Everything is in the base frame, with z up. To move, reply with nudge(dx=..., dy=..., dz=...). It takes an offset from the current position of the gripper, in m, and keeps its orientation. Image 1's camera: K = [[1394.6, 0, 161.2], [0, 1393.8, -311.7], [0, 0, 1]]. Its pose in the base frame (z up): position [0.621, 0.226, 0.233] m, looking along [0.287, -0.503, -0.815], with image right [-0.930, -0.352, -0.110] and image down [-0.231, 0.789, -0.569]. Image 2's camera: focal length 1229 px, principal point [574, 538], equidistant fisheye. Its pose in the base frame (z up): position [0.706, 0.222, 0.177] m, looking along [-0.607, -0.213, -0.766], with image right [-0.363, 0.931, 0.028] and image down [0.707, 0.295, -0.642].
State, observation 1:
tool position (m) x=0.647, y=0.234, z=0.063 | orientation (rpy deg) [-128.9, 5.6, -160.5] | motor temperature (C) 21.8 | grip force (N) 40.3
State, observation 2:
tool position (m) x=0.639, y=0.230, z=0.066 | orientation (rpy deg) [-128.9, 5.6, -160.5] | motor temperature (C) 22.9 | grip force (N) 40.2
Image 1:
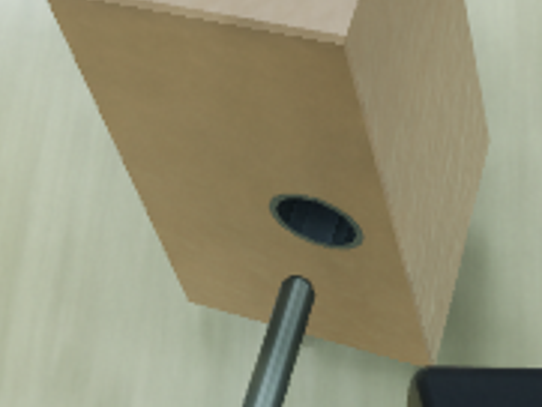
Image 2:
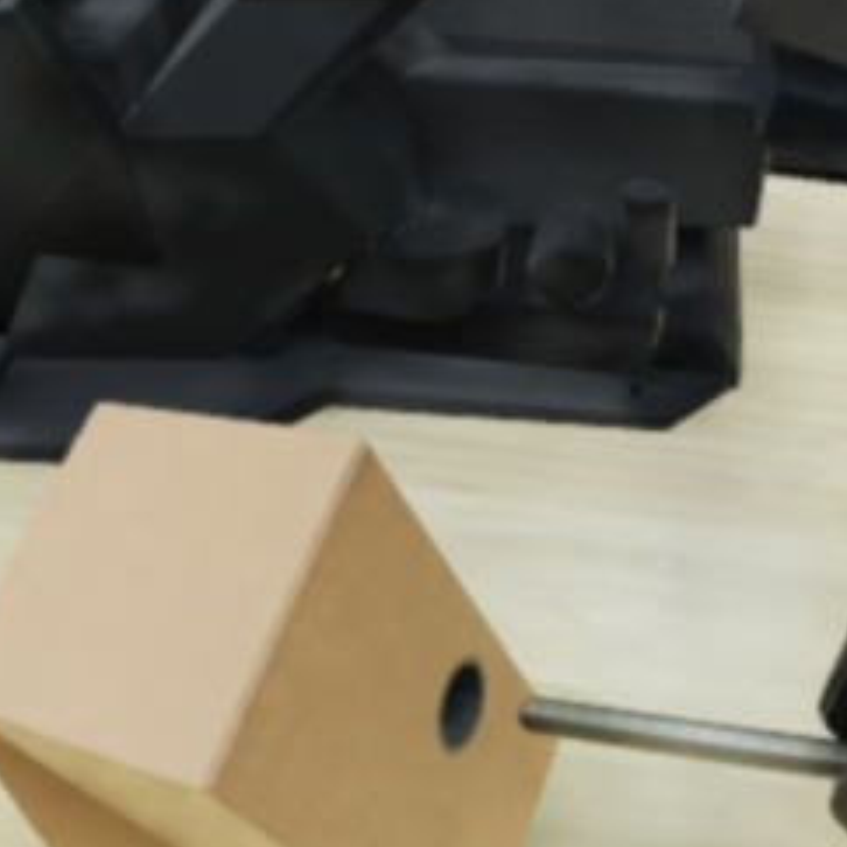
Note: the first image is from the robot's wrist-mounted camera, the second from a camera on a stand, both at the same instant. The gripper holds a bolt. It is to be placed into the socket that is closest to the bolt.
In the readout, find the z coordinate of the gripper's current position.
0.066
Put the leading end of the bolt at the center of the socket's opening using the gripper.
nudge(dx=0.001, dy=-0.008, dz=-0.002)
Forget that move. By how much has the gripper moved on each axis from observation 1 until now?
x=-0.008, y=-0.004, z=0.003
